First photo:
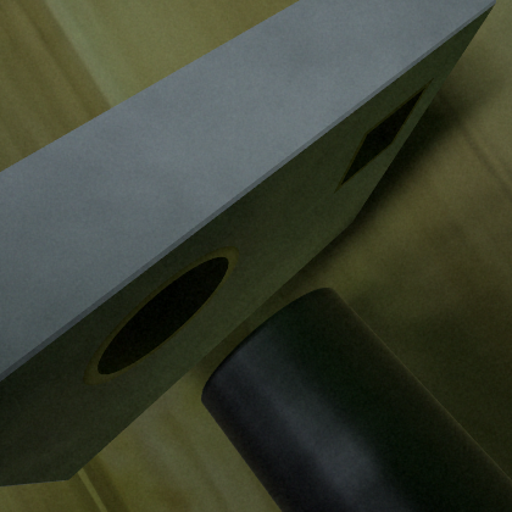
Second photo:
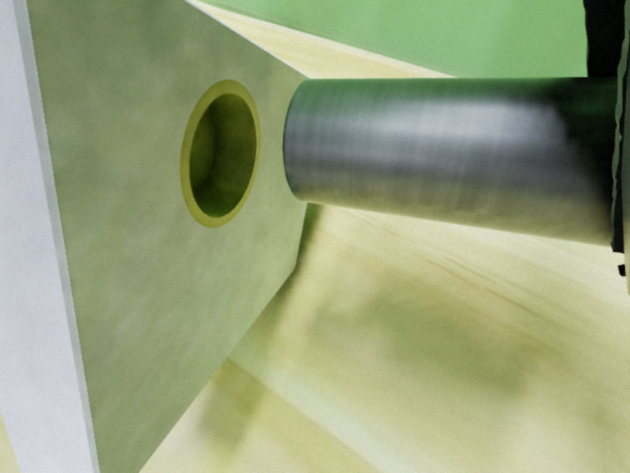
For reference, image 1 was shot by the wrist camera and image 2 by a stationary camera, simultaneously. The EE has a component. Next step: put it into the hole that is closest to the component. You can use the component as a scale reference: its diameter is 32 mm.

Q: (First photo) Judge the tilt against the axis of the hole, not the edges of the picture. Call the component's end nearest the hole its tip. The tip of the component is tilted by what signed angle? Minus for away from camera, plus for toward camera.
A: -9°
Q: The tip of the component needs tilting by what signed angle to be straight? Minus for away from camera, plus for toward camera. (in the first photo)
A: +9°
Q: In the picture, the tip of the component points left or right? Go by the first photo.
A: right
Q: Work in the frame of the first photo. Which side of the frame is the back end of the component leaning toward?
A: Left
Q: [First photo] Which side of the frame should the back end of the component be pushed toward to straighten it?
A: Right
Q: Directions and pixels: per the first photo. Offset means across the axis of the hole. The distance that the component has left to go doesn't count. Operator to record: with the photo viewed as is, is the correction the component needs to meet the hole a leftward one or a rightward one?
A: Leftward
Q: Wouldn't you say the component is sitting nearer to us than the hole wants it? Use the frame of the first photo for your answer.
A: Yes
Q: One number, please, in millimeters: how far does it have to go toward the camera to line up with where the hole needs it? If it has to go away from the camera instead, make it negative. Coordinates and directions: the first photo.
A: -6 mm
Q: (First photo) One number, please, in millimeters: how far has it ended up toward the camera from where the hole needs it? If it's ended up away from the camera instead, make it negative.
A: +6 mm
